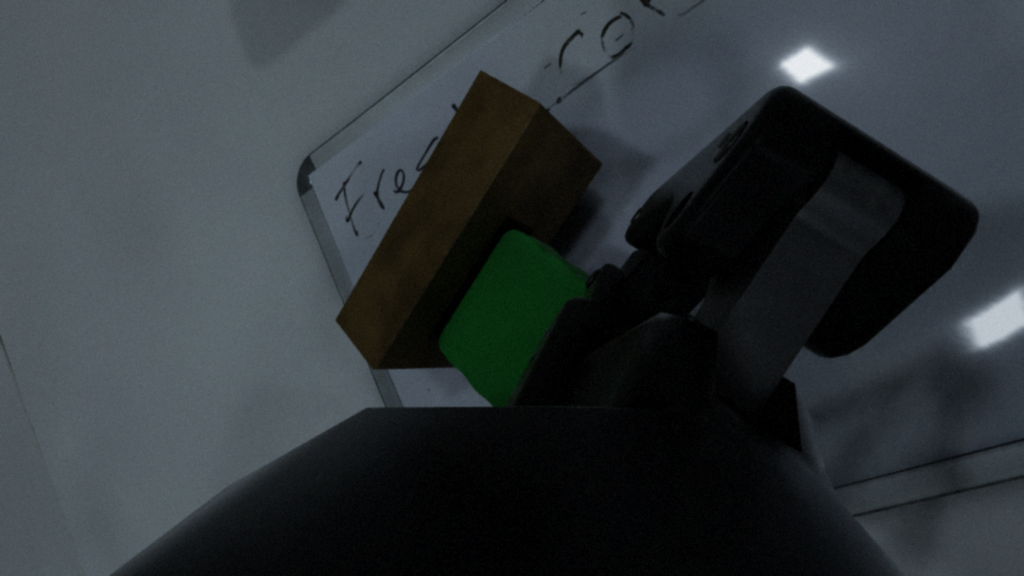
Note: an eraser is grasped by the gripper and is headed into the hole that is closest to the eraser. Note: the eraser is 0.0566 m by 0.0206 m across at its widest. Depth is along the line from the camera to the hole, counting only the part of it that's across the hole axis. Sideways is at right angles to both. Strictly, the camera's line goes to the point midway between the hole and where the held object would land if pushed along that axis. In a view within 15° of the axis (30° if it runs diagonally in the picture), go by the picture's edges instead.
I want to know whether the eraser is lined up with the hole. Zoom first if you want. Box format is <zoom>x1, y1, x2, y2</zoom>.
<zoom>320, 140, 580, 400</zoom>
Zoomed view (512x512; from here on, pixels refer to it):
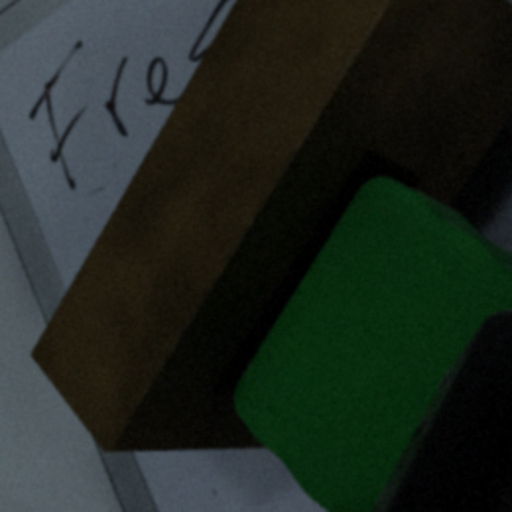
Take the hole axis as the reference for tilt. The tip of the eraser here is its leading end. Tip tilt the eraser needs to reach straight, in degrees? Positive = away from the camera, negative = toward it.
-4°
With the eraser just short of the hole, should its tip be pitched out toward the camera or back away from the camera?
Out toward the camera
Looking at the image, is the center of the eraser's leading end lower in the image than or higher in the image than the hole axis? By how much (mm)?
Lower, 0.6 mm
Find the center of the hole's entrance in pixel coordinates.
(318, 283)
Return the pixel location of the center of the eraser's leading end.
(327, 294)
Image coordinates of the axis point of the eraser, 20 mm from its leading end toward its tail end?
(390, 353)
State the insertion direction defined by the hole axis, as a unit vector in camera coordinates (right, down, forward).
[-0.65, -0.57, 0.50]
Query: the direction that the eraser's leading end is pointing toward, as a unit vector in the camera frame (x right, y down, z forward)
[-0.63, -0.55, 0.55]
